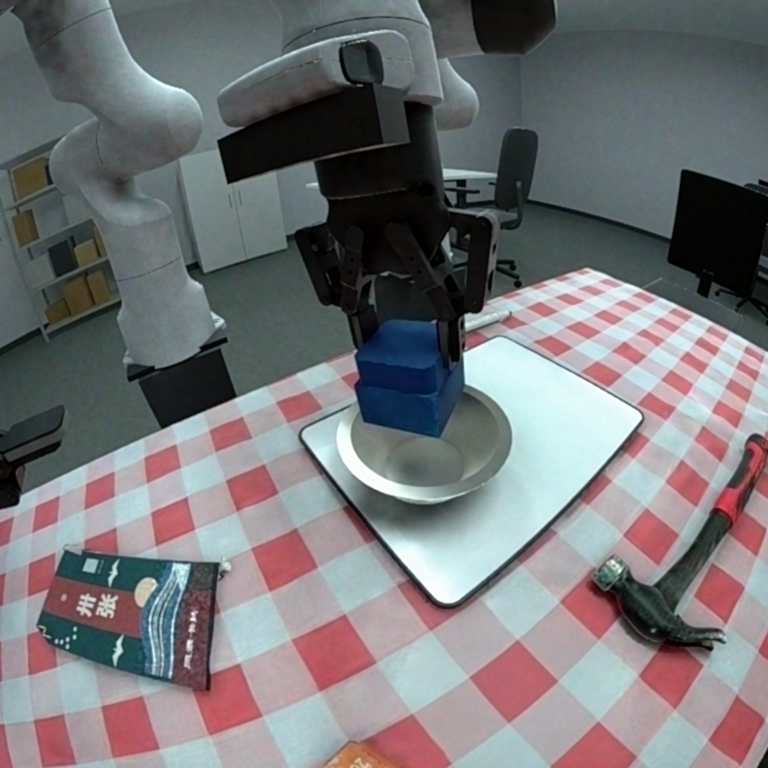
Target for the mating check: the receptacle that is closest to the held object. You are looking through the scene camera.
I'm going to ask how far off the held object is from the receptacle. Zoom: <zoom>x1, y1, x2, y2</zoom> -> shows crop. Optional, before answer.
<zoom>270, 260, 590, 580</zoom>
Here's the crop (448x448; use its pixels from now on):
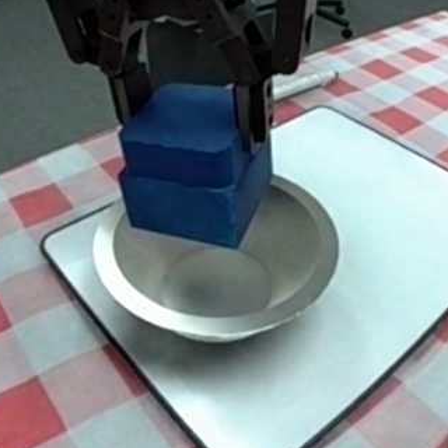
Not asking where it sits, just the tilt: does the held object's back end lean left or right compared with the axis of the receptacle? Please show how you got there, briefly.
Bottom at (204, 202)
50 mm back along its center line: (192, 127)
If it were straight, that would be at (202, 126)
The difference has a component of 9.7 px left
At about 1.95 px/mm, that's 9.7 / 1.95 = 5.0 mm
Its back end leans asin(5.0 / 50) = 6° that way, so its bottom points right
So: Left
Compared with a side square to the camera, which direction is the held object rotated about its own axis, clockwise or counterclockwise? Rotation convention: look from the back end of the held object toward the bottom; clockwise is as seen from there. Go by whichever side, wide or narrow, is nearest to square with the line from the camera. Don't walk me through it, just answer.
Clockwise
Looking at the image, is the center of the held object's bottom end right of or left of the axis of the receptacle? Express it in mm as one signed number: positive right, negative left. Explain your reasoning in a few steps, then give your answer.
Bottom at (204, 202), receptacle at (216, 235)
Gap along the axis ≈ 9.1 mm
Pushed straight in, it lands at (204, 214)
Its miss has a component of 12.2 px left
Scale that way ≈ 1.76 px/mm
Offset = 12.2 / 1.76 = 6.9 mm
So: -6.9
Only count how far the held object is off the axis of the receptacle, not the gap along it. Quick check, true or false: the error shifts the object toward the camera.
False
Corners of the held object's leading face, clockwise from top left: (177, 162), (274, 176), (237, 251), (129, 228)
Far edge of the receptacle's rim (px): (215, 173)
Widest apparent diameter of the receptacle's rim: 207 px
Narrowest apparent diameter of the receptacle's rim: 143 px
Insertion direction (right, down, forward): [0.07, 0.81, 0.59]
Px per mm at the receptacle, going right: 1.8
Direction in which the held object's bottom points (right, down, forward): [0.17, 0.80, 0.58]
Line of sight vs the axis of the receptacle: 47°
